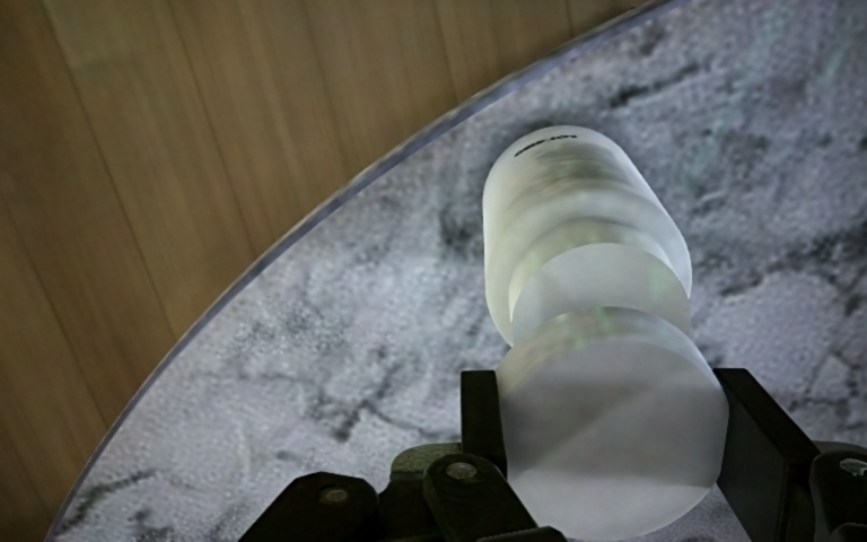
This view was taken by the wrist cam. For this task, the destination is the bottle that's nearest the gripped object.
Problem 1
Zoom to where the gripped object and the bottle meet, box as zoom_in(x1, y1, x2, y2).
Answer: zoom_in(350, 80, 730, 460)
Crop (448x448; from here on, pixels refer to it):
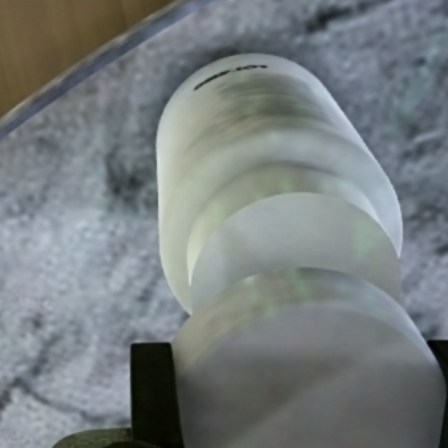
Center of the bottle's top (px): (294, 290)
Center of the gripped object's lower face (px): (292, 389)
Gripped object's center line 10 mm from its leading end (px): (304, 420)
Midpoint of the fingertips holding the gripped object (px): (290, 388)
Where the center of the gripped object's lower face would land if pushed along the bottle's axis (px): (275, 324)
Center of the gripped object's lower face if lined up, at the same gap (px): (314, 351)
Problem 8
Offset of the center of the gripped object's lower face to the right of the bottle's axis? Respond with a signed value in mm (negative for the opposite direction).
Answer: -5
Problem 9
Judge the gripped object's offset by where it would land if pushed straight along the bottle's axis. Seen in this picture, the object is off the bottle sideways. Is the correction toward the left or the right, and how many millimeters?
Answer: Toward the right, 5 mm
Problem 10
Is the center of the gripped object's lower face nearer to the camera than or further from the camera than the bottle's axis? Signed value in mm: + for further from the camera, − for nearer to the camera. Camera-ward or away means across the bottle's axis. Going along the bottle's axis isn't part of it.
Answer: 6
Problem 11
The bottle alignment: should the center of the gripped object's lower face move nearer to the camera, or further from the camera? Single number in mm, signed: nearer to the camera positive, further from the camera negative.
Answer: 6
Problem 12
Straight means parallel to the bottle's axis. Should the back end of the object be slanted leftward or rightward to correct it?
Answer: It should be slanted leftward.
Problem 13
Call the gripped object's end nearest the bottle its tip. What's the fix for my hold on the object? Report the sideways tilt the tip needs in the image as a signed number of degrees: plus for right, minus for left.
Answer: 3°
